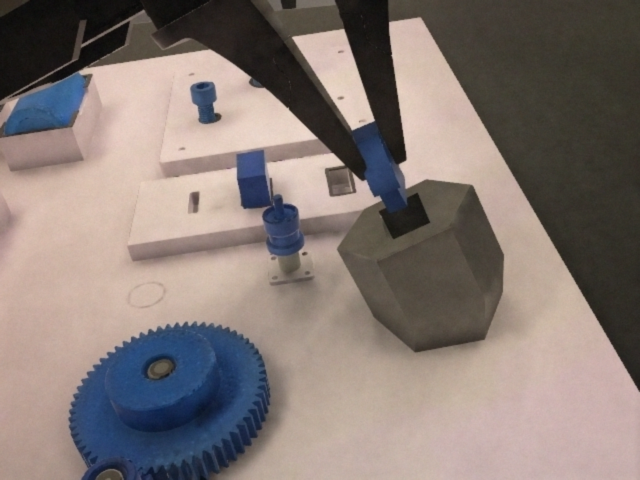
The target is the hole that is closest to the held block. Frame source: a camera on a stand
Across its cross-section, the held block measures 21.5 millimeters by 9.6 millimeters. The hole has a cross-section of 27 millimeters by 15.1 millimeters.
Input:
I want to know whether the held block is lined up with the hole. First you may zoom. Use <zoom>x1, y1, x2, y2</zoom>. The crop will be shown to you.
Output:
<zoom>290, 70, 480, 260</zoom>
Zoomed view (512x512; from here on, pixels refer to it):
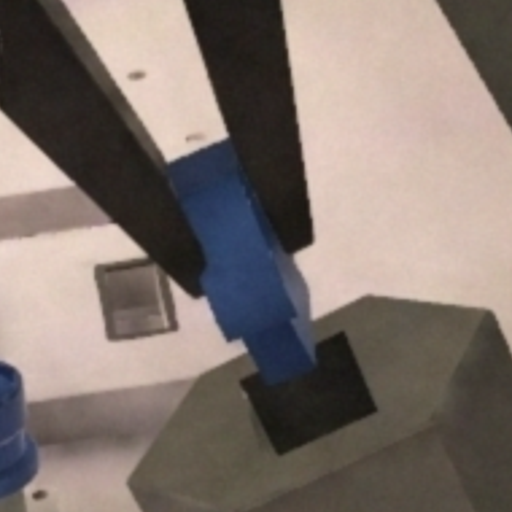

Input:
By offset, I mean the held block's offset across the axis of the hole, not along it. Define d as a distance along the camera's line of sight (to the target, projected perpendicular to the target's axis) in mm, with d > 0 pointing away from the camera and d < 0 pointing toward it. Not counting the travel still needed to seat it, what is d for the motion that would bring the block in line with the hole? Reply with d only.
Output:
-5.3

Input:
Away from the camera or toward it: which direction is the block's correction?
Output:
Toward the camera.

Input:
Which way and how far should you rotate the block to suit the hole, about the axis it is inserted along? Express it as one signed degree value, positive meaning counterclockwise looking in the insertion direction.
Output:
+9.5°

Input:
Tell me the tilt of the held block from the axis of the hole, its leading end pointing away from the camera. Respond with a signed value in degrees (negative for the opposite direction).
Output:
9.5

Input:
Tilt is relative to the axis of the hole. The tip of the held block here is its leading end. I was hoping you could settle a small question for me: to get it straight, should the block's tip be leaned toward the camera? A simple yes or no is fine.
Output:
Yes

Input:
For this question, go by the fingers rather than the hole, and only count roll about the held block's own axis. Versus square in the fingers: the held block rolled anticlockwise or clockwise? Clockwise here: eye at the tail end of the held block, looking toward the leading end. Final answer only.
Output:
Clockwise

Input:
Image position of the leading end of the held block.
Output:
(288, 336)

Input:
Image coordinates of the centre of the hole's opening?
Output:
(304, 394)

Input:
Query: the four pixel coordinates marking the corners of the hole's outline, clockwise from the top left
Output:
(238, 380), (343, 330), (378, 411), (262, 465)

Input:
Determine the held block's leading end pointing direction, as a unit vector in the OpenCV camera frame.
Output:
[0.45, 0.72, 0.52]

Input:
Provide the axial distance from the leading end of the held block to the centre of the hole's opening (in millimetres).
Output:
5.9 mm

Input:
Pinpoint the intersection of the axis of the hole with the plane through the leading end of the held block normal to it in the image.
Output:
(285, 355)

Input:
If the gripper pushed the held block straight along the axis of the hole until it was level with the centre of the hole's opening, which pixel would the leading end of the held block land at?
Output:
(307, 374)
